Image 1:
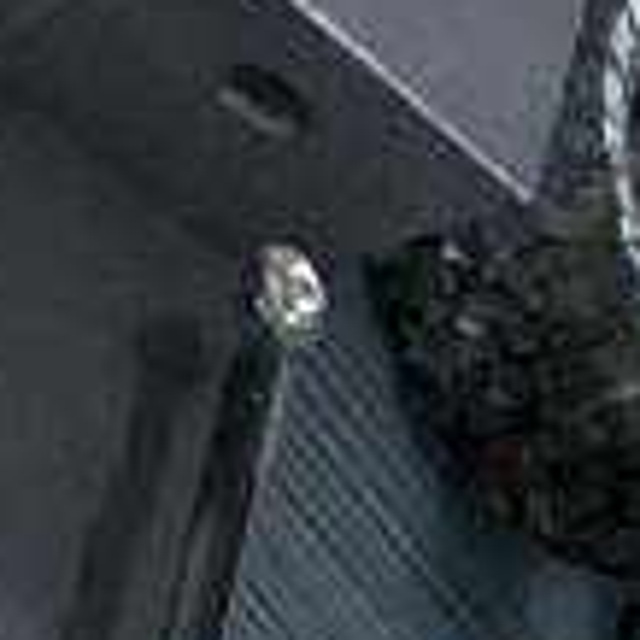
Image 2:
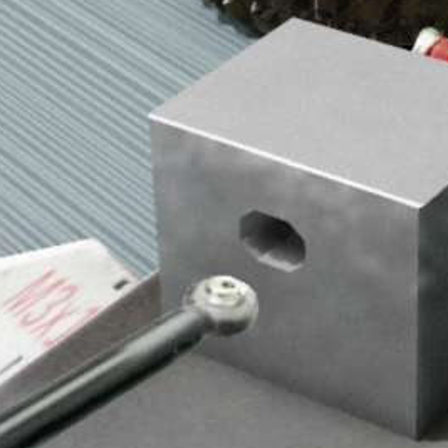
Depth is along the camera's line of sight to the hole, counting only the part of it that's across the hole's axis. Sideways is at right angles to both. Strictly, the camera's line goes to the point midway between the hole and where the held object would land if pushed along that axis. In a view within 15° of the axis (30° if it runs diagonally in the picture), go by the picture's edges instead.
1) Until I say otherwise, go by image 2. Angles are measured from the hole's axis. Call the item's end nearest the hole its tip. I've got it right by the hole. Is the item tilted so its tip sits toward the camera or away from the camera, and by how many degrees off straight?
Tip away from the camera, 6°
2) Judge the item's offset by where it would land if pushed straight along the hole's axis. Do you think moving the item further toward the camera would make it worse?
Yes
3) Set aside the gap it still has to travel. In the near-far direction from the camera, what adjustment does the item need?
Move it farther from the camera.
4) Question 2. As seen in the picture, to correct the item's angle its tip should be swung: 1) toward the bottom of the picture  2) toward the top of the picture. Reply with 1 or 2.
2
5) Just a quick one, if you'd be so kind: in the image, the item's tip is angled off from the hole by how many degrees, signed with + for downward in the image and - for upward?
+5°
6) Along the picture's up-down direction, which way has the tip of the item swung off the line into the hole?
Downward
